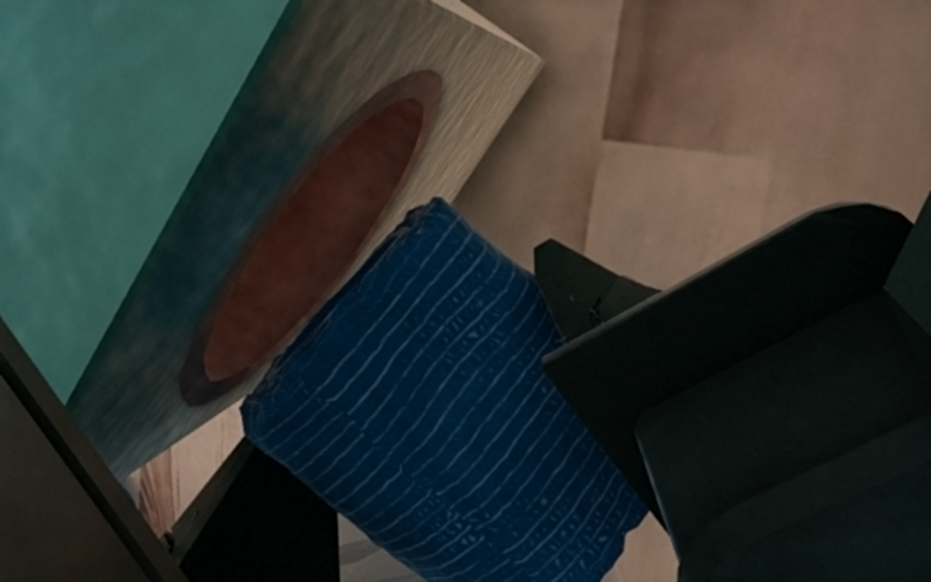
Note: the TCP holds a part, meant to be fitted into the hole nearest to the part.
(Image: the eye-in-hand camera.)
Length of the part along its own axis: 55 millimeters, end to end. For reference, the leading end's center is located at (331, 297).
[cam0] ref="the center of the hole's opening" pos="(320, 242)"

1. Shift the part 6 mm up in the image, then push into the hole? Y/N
No. Tilt the part's rear end 6° up in the image and 13° toward the camera, pivoting on its leading end. Then make that move, and guide it straight in.
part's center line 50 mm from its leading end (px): (552, 494)
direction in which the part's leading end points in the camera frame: [-0.72, -0.67, -0.16]
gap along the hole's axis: 7 mm
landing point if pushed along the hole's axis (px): (298, 273)
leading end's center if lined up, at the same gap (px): (353, 266)
